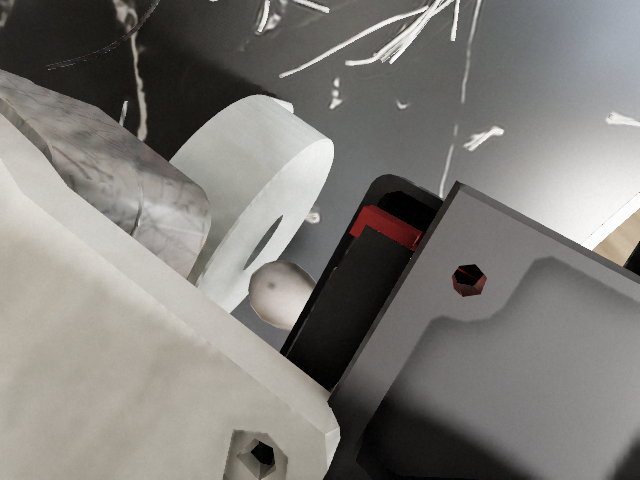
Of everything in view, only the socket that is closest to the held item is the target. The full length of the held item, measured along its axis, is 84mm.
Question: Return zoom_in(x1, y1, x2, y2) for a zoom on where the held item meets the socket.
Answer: zoom_in(200, 190, 380, 370)
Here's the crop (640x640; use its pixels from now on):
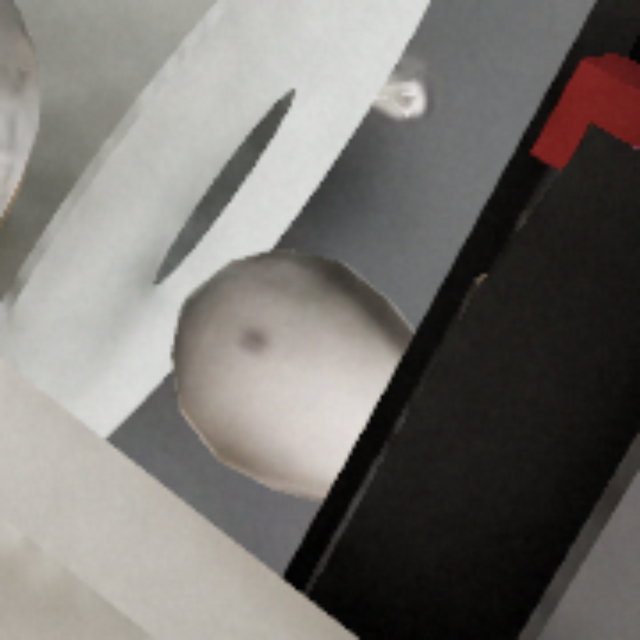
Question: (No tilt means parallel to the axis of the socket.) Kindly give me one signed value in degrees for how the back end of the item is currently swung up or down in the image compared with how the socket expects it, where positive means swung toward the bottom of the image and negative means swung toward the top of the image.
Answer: -3°
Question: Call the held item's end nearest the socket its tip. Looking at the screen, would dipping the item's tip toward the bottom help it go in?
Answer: No
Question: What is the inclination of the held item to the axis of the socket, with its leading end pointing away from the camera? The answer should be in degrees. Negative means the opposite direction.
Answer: 11
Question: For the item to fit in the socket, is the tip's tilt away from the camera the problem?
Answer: Yes
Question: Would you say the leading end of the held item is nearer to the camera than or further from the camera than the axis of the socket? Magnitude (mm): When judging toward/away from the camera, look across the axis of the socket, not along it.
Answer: 0 mm
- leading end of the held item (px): [190, 302]
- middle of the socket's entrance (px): [225, 187]
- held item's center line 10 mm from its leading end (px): [292, 372]
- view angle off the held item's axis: 68°
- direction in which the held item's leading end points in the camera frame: [-0.80, -0.50, 0.32]
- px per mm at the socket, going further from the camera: 2.7
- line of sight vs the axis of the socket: 78°
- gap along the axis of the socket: 3 mm
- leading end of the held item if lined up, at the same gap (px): [259, 212]
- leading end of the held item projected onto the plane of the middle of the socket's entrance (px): [156, 276]
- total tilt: 12°
